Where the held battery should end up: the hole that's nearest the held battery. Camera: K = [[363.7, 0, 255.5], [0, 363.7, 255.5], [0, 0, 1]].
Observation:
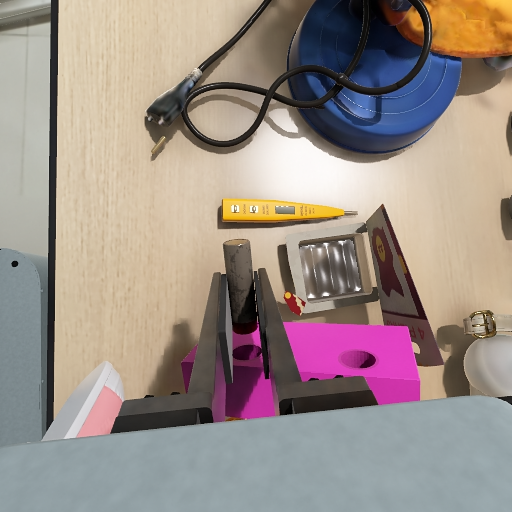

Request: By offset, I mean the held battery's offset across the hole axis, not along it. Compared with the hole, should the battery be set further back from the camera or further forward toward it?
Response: Further back

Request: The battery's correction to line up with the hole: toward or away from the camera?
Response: Away

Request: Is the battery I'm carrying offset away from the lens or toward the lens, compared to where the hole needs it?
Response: It's offset toward the lens.
